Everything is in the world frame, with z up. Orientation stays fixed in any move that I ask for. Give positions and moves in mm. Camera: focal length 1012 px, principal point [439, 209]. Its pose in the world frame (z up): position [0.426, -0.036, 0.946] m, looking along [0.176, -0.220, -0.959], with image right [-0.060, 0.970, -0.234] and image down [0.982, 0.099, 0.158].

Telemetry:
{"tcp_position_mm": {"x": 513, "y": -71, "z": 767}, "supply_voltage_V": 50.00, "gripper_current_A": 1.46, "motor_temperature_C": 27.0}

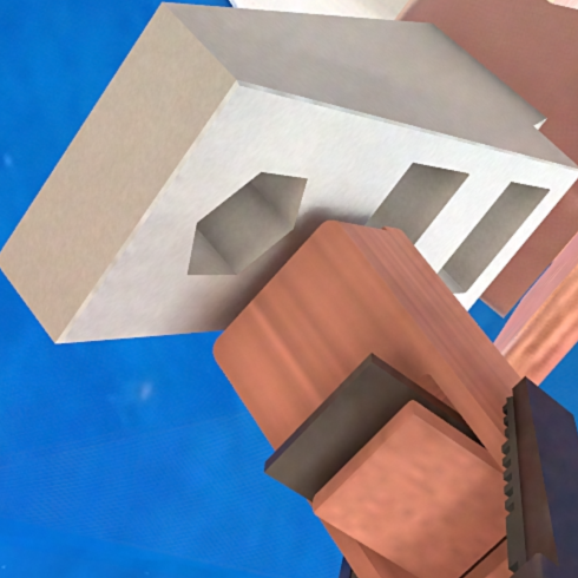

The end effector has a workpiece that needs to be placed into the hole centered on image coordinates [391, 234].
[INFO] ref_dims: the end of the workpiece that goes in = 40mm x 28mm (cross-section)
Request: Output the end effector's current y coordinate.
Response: -71 mm
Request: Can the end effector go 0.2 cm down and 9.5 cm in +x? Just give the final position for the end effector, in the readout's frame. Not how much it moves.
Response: {"x": 608, "y": -71, "z": 765}
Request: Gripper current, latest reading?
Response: 1.46 A
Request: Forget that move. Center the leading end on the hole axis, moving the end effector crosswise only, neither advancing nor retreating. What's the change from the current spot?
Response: {"x": -5, "y": 14, "z": -25}
